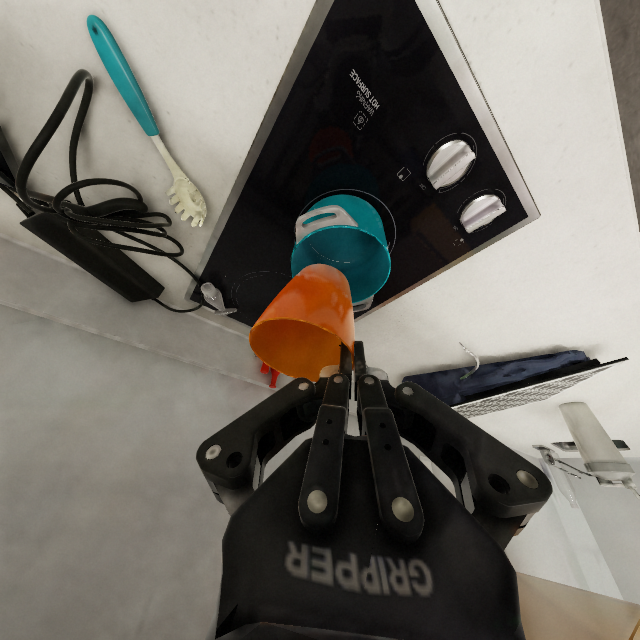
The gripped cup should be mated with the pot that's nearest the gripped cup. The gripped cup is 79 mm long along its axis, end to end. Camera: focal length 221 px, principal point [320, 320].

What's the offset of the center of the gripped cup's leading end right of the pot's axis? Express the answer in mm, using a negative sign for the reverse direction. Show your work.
Leading end at [323, 286], pot at [339, 272]
Gap along the axis ≈ 44.9 mm
Pushed straight in, it lands at [326, 256]
Its miss has a component of 14.1 px left
Scale that way ≈ 0.9 px/mm
Offset = 14.1 / 0.9 = 15.7 mm
Answer: -15.7
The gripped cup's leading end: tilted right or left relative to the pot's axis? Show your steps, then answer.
Leading end at [323, 286]
50 mm back along its center line: [309, 325]
If it were straight, that would be at [318, 329]
The difference has a component of 8.7 px left
At about 1.23 px/mm, that's 8.7 / 1.23 = 7.1 mm
Its rear end leans asin(7.1 / 50) = 8° that way, so its leading end points right
Answer: Right
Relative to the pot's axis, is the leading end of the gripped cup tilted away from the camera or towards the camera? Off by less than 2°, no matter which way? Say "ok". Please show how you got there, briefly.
If it were straight, the gripped cup would be seen about 45° from end-on
It's seen about 41° from end-on
Its rear end leans 45 - 41 = 4° towards the camera, so its leading end points away from the camera
Answer: Away
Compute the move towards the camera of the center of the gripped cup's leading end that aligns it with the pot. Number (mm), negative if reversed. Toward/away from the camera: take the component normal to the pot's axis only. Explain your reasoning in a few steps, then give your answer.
Leading end at [323, 286], pot at [339, 272]
Gap along the axis ≈ 44.9 mm
Pushed straight in, it lands at [326, 256]
Its miss has a component of 14.9 px towards the camera
Scale that way ≈ 0.72 px/mm
Offset = 14.9 / 0.72 = 20.7 mm
Answer: -20.7
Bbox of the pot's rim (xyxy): [291, 227, 389, 303]
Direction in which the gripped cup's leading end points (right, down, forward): [0.22, -0.73, 0.65]
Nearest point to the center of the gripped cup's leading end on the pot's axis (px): [337, 301]
